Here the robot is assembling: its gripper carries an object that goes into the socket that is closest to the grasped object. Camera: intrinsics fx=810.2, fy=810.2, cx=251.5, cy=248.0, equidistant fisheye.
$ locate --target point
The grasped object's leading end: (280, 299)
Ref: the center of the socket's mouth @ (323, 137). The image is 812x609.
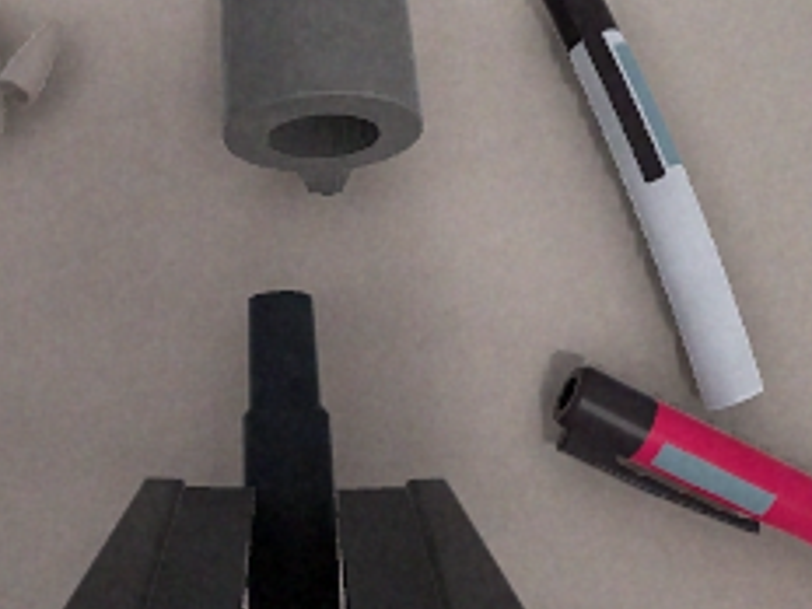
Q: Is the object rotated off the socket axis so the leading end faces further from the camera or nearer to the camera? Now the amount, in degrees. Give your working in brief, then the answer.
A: If it were straight, the object would be seen about 79° from end-on
It's seen about 75° from end-on
Its rear end leans 79 - 75 = 4° nearer to the camera, so its leading end points further from the camera
Answer: further, 4°
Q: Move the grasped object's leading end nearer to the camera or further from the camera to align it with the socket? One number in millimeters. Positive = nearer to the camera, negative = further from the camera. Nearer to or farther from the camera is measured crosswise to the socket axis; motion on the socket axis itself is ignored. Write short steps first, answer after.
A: Leading end at (280, 299), socket at (323, 137)
Gap along the axis ≈ 24.5 mm
Pushed straight in, it lands at (271, 112)
Its miss has a component of 27.7 px nearer to the camera
Scale that way ≈ 2.93 px/mm
Offset = 27.7 / 2.93 = 9.5 mm
Answer: -9.5
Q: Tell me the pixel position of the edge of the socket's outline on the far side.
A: (323, 158)
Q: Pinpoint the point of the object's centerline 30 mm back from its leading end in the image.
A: (291, 552)
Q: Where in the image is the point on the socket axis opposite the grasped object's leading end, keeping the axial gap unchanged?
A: (334, 310)
